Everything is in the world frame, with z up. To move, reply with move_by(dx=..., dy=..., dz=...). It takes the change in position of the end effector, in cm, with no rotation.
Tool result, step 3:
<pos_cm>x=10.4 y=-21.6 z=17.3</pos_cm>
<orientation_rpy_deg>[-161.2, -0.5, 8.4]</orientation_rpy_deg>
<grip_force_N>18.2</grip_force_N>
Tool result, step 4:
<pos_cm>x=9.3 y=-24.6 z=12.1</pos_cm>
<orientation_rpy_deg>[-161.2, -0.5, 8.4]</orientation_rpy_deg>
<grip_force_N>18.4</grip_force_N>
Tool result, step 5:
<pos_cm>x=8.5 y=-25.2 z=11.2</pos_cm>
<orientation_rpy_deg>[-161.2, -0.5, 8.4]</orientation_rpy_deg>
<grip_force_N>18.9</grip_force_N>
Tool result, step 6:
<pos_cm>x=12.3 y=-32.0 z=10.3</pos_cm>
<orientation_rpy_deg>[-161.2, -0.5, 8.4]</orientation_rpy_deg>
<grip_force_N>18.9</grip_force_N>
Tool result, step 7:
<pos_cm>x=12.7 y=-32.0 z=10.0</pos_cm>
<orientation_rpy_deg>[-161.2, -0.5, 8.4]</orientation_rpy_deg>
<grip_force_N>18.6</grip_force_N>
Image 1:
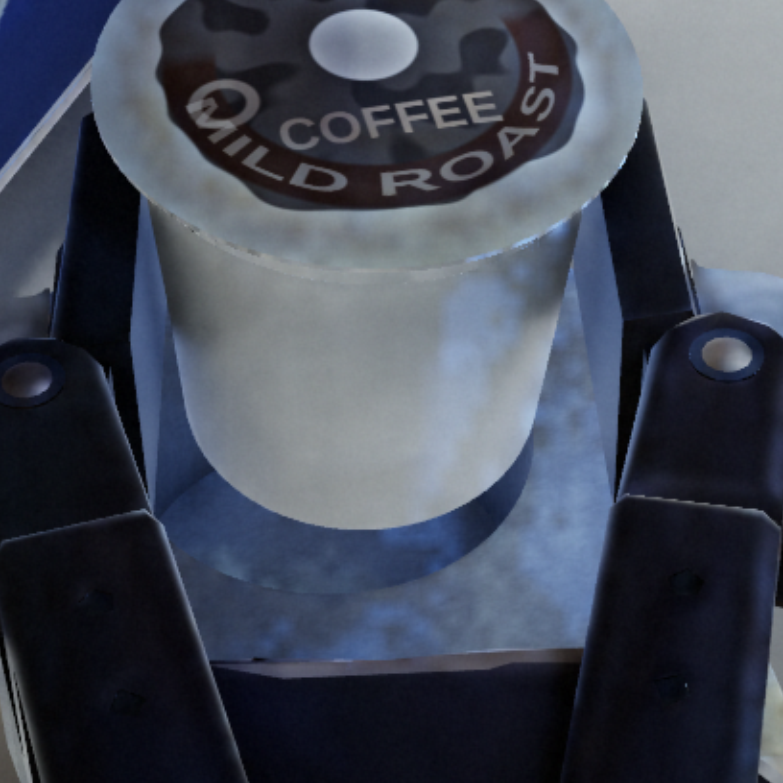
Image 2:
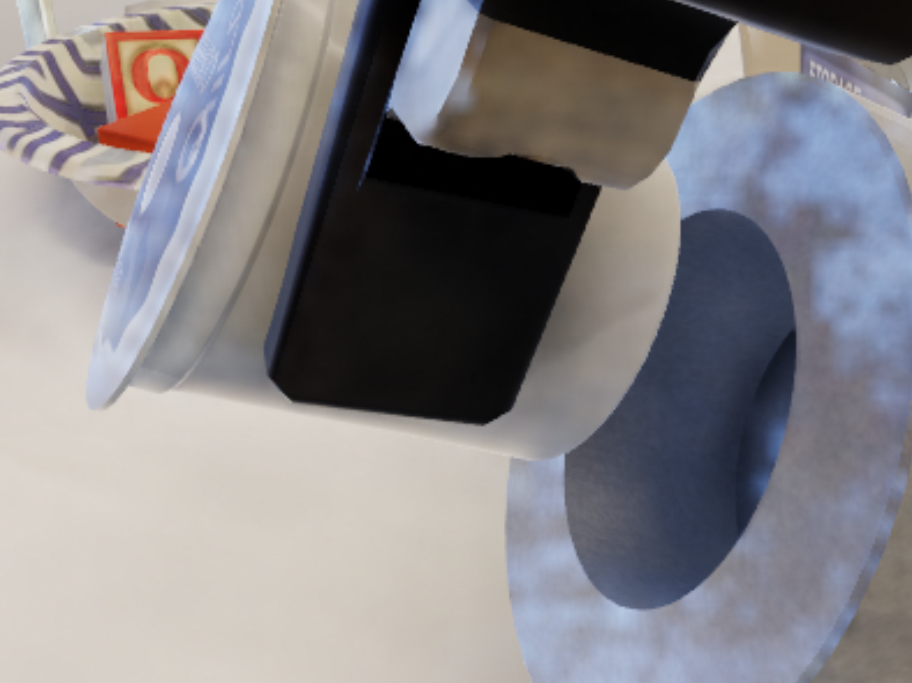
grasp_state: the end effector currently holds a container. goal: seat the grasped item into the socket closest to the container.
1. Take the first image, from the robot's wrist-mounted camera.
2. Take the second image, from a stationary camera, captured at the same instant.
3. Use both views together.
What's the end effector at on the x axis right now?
12.7

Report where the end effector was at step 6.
x=12.3 y=-32.0 z=10.3
